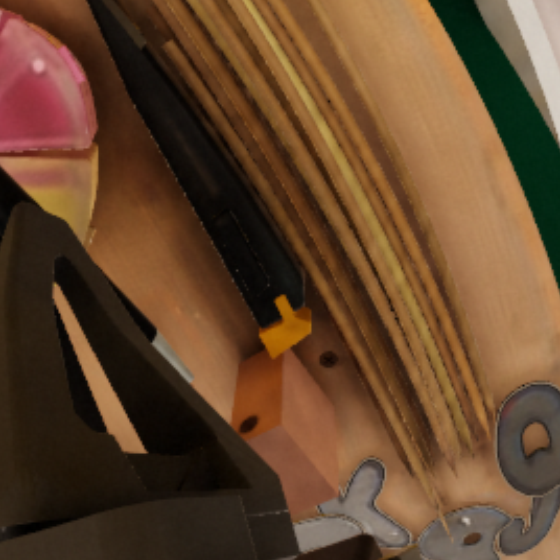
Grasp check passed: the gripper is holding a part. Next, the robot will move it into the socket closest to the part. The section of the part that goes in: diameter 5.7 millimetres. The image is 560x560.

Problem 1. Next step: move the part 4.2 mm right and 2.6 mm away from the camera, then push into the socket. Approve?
No. Tilt the part's tail end 5.1 deg right and 10.8 deg away from the camera, pivoting on its leading end. Then make that move, and guide it straight in.

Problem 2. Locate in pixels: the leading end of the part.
(191, 381)

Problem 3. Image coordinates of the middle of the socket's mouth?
(248, 424)

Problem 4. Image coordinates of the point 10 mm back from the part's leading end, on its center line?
(169, 360)

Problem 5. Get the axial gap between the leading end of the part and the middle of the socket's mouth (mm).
24.5 mm

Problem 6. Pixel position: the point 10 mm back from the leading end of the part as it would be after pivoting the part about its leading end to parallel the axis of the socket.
(170, 356)

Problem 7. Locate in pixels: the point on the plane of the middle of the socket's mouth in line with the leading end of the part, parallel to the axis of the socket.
(240, 437)
